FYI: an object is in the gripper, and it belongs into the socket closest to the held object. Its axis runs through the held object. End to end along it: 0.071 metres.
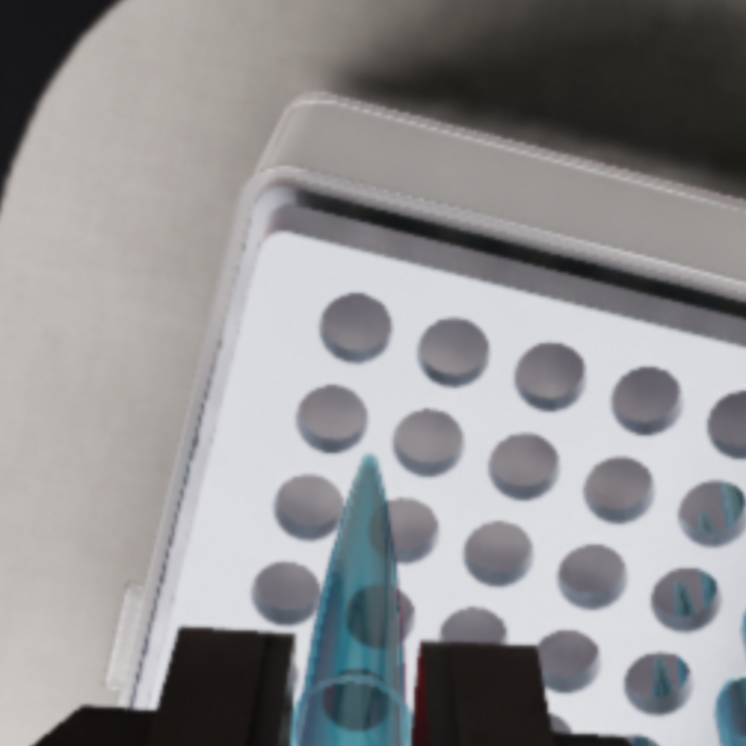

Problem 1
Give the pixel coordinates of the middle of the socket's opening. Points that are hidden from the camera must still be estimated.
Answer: [356, 327]
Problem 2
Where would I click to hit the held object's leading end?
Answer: [369, 461]
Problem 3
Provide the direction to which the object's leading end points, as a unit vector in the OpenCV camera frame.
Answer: [0.00, -0.25, 0.97]
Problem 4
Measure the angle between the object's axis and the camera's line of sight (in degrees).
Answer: 20°
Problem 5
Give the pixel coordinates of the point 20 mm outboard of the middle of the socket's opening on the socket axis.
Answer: [346, 393]
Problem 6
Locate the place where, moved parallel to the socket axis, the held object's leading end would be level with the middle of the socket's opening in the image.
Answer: [382, 343]
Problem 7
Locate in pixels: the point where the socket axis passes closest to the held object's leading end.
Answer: [339, 442]
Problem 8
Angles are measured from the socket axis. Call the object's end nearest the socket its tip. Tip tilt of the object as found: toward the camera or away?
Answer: As found, the tip is tilted 2° away from the camera.
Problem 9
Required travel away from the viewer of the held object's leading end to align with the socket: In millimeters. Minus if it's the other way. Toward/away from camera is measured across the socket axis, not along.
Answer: -1.4
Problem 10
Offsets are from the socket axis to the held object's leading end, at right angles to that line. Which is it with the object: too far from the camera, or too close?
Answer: Too far from the camera, 1.4 mm.
